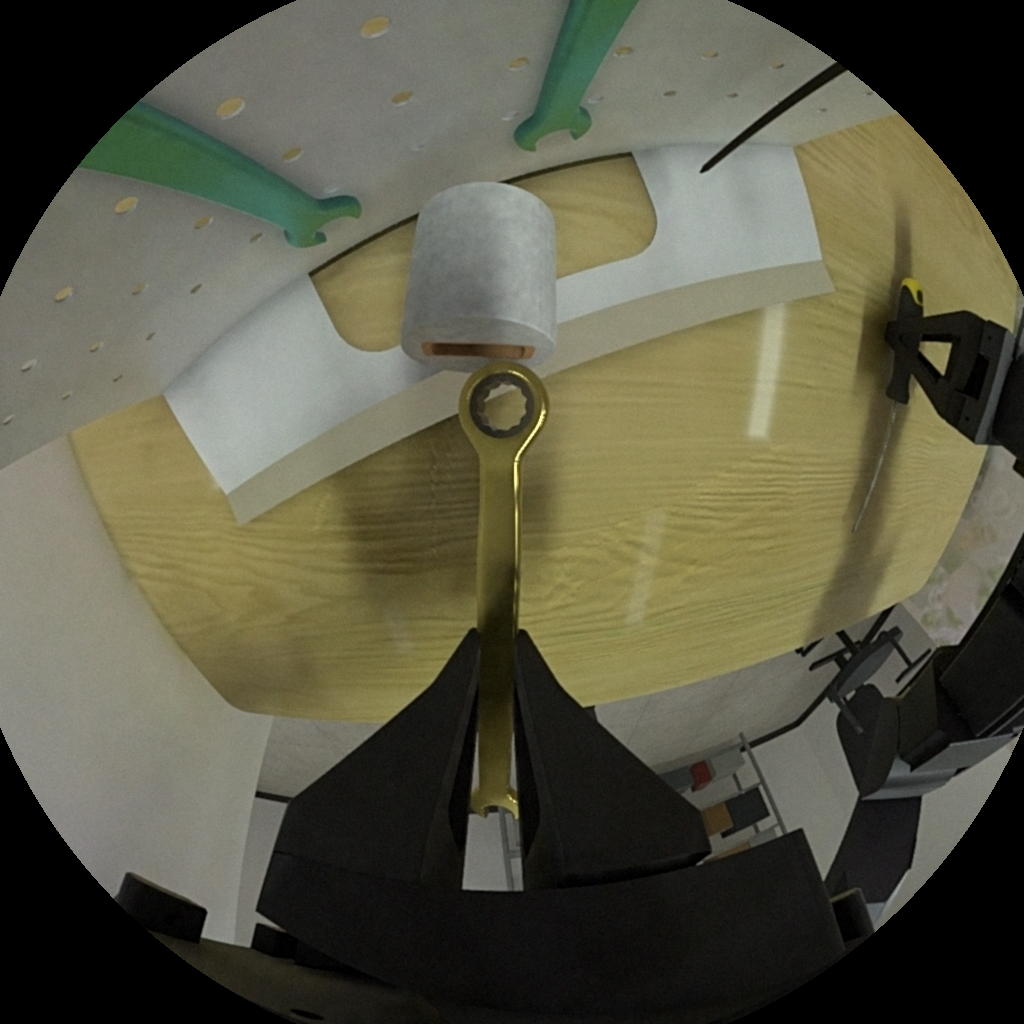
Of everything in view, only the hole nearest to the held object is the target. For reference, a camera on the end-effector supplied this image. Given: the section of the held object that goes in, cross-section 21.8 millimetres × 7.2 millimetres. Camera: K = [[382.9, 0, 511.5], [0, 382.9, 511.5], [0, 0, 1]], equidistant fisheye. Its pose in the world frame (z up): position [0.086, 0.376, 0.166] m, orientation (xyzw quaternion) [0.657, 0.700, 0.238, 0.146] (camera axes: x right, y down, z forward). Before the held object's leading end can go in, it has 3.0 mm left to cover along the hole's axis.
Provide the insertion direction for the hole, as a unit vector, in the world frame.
[-0.87, 0.00, -0.48]
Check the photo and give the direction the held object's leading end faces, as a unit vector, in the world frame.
[-0.94, -0.01, -0.34]
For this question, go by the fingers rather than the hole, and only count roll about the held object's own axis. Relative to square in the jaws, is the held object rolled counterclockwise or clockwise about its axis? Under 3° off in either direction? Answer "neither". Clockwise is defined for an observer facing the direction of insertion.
counterclockwise
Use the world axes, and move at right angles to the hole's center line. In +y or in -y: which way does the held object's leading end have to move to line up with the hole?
-y
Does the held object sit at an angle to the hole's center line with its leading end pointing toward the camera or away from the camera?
toward
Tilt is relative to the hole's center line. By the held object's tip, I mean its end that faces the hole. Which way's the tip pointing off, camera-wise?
Toward the camera.
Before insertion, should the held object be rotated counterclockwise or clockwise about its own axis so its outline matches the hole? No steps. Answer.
clockwise
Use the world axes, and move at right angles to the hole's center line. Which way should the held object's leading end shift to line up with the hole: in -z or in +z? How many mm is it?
-z, 1 mm
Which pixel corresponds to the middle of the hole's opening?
[477, 350]
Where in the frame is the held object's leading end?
[505, 362]
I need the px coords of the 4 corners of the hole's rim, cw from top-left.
[429, 343], [526, 346], [522, 358], [433, 355]
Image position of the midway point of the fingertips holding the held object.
[497, 643]
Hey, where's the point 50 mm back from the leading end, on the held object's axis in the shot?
[499, 563]
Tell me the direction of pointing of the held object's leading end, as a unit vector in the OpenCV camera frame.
[0.04, -0.98, -0.20]
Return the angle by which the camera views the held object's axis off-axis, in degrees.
79°
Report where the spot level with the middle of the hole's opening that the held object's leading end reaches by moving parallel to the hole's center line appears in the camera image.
[506, 350]
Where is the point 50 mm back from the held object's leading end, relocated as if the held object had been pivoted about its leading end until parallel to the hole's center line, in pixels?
[499, 571]
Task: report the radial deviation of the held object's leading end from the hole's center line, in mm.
7 mm
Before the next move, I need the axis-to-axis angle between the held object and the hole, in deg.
9°
